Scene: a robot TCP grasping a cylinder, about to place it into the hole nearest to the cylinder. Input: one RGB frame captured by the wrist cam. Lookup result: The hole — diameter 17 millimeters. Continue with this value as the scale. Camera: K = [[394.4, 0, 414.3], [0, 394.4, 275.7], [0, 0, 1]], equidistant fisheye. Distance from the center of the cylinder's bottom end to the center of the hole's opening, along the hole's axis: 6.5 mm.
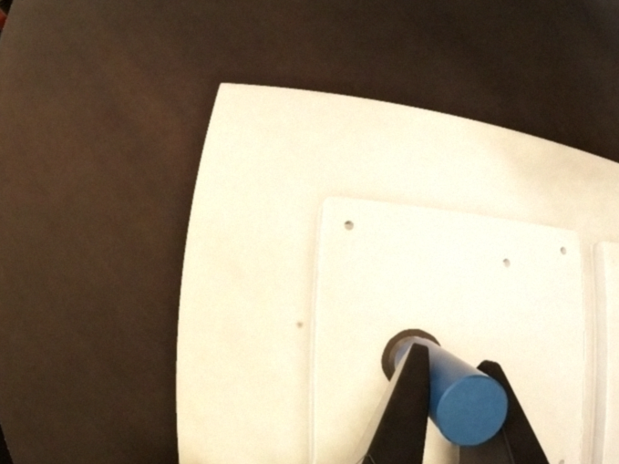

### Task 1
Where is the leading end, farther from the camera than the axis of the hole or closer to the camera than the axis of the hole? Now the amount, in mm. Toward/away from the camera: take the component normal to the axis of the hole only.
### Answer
Closer, 0.3 mm

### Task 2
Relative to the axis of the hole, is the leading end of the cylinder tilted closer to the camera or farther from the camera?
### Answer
Farther

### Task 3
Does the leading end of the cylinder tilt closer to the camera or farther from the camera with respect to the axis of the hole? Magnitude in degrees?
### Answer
Farther, 3 degrees

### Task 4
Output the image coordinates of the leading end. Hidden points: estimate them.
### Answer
(418,362)

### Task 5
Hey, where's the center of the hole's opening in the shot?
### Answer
(413,361)

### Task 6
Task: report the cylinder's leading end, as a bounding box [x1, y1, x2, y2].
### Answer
[394, 337, 442, 385]

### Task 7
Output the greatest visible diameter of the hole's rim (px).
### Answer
50 px

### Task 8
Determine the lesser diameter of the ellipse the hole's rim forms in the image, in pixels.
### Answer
48 px

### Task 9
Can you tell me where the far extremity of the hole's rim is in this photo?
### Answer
(436,365)

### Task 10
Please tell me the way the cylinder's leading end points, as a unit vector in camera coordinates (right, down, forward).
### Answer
[-0.23, -0.01, 0.97]

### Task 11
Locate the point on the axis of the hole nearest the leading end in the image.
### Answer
(419,362)

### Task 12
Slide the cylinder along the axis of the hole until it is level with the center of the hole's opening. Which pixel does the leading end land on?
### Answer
(412,361)

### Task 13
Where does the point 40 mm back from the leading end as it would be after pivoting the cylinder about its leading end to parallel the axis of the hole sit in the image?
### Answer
(475,371)
